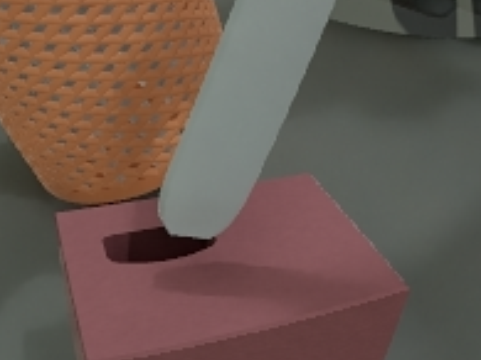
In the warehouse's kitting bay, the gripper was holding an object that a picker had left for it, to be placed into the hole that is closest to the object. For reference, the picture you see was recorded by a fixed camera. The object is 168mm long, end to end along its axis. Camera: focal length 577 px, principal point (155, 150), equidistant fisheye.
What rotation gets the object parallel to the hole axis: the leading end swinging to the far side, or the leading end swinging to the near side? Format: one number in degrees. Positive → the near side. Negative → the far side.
-5
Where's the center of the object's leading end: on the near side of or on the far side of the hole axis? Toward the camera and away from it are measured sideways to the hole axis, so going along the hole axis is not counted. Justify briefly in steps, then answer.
Leading end at (187, 231), hole at (160, 243)
Gap along the axis ≈ 6.2 mm
Pushed straight in, it lands at (186, 267)
Its miss has a component of 23.1 px to the near side
Scale that way ≈ 4.58 px/mm
Offset = 23.1 / 4.58 = 5.0 mm
So: Near side
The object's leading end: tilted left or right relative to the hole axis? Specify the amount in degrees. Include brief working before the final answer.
Leading end at (187, 231)
20 mm back along its center line: (248, 94)
If it were straight, that would be at (191, 89)
The difference has a component of 58.3 px right
At about 8.71 px/mm, that's 58.3 / 8.71 = 6.7 mm
Its back end leans asin(6.7 / 20) = 20° that way, so its leading end points left
So: Left, 20°
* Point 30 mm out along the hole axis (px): (159, 42)
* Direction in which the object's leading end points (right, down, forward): [-0.33, 0.85, 0.40]
